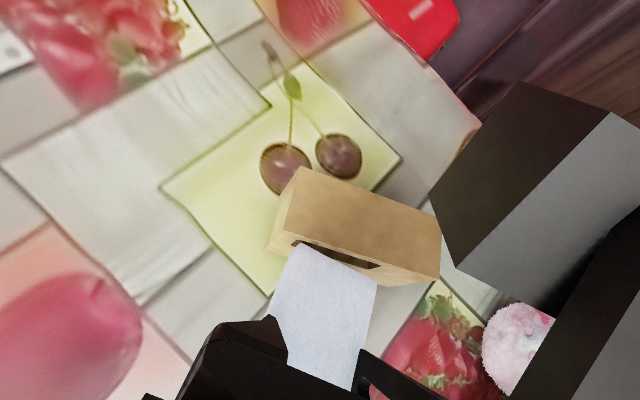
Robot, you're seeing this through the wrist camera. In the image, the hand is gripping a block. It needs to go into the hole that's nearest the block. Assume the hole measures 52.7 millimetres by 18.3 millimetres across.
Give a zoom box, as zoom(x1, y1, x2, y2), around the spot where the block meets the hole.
zoom(220, 170, 450, 400)
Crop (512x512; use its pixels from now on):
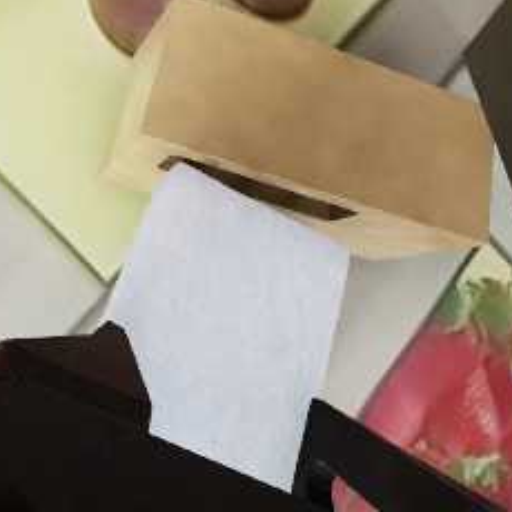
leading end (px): (255, 213)
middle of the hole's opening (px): (257, 190)
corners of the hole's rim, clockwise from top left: (153, 167), (173, 153), (362, 213), (329, 222)
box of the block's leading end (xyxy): [157, 157, 354, 262]
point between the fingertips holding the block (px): (203, 386)
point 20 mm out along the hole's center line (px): (242, 267)
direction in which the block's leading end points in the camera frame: [0.30, -0.75, 0.58]
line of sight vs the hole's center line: 75.5 degrees
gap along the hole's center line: 6.0 mm
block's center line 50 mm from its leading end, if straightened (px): (212, 425)
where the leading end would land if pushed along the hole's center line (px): (259, 190)
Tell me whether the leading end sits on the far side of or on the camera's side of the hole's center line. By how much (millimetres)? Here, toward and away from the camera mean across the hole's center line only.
Unclear from this view: probably between 6.0 mm to the camera's side and 4.0 mm to the far side. A closer look or another angle would help.
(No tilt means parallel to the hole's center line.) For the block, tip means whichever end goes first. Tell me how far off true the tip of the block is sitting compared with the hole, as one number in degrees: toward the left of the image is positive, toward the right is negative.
-5.5°
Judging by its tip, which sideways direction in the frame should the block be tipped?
Left
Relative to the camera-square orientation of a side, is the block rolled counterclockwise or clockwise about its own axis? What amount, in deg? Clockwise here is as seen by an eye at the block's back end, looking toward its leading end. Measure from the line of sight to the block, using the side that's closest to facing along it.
clockwise, 19.7 degrees
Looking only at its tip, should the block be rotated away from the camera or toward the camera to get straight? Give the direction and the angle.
Toward the camera, 12.9°
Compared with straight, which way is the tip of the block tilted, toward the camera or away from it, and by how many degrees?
Away from the camera, 12.9°
